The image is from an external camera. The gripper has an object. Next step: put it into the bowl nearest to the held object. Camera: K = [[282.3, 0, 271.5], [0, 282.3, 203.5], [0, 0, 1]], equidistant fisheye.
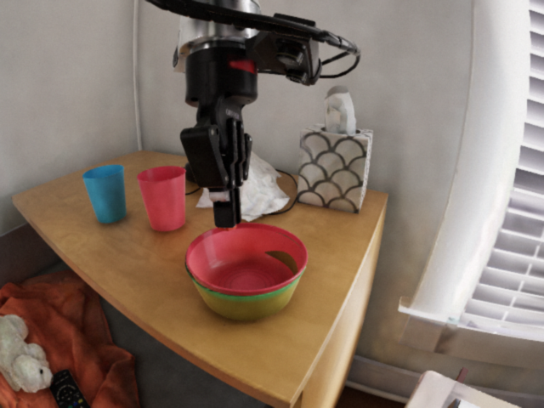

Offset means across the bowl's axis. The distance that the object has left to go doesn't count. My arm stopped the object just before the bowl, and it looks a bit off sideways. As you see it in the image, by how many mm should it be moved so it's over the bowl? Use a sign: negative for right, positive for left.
-18 mm
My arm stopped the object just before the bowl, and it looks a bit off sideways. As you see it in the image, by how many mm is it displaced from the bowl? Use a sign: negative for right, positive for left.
+18 mm
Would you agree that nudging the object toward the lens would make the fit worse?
No
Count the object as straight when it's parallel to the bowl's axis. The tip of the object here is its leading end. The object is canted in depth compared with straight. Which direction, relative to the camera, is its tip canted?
Toward the camera
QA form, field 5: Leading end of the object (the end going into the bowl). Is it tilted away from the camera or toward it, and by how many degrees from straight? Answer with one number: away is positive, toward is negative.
-16°
